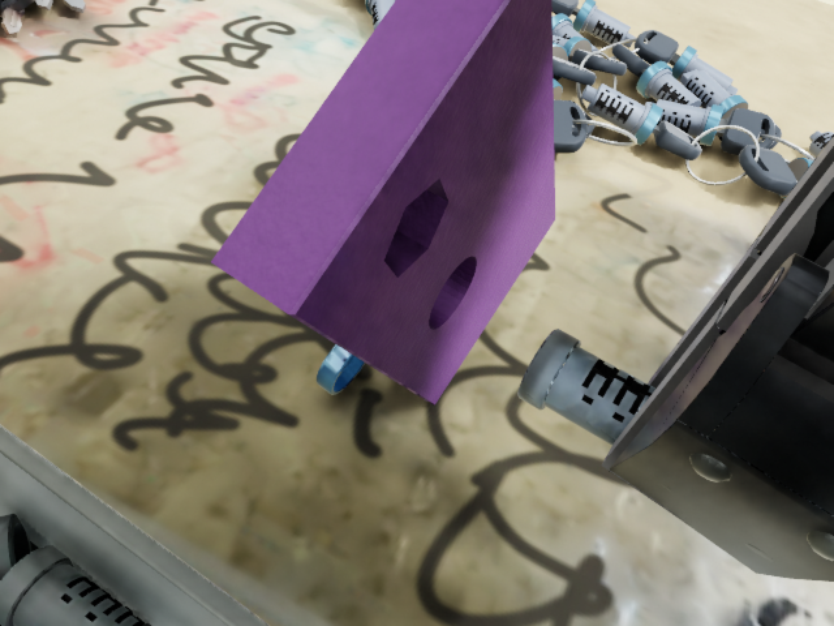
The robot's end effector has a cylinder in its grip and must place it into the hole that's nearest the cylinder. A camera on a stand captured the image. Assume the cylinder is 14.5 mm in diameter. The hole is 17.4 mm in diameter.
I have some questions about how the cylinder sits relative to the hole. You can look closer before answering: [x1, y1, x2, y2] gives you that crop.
[330, 130, 690, 490]
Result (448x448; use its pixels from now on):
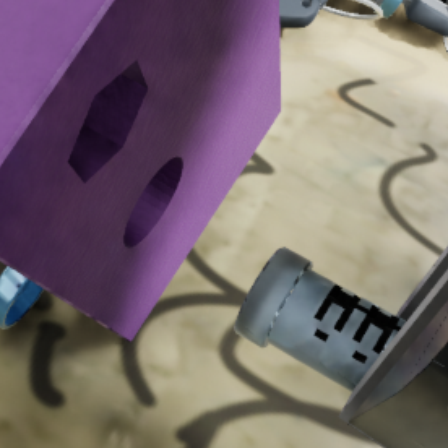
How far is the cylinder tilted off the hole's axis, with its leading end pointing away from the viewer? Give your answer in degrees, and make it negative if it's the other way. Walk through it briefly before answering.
If it were straight, the cylinder would be seen about 83° from end-on
It's seen about 82° from end-on
Its rear end leans 83 - 82 = 1° toward the viewer, so its leading end points away from the viewer
Answer: 1
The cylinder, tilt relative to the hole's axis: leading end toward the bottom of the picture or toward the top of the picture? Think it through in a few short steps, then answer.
Leading end at (258, 288)
10 mm back along its center line: (319, 323)
If it were straight, that would be at (318, 325)
The difference has a component of 2.2 px toward the top of the picture
At about 6.98 px/mm, that's 2.2 / 6.98 = 0.3 mm
Its rear end leans asin(0.3 / 10) = 2° that way, so its leading end points toward the bottom of the picture
Answer: down
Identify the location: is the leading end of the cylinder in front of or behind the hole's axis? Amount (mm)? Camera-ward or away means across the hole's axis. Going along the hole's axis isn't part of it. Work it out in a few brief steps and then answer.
Leading end at (258, 288), hole at (154, 202)
Gap along the axis ≈ 23.1 mm
Pushed straight in, it lands at (130, 211)
Its miss has a component of 16.0 px toward the viewer
Scale that way ≈ 1.77 px/mm
Offset = 16.0 / 1.77 = 9.0 mm
Answer: in front, 9.0 mm
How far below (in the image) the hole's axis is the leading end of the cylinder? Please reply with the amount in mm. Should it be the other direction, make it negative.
3.1
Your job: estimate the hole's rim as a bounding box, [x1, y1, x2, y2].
[123, 156, 183, 247]
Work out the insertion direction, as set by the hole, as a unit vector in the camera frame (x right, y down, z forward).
[-0.81, -0.50, 0.31]
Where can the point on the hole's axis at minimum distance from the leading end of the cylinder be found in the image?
(275, 275)
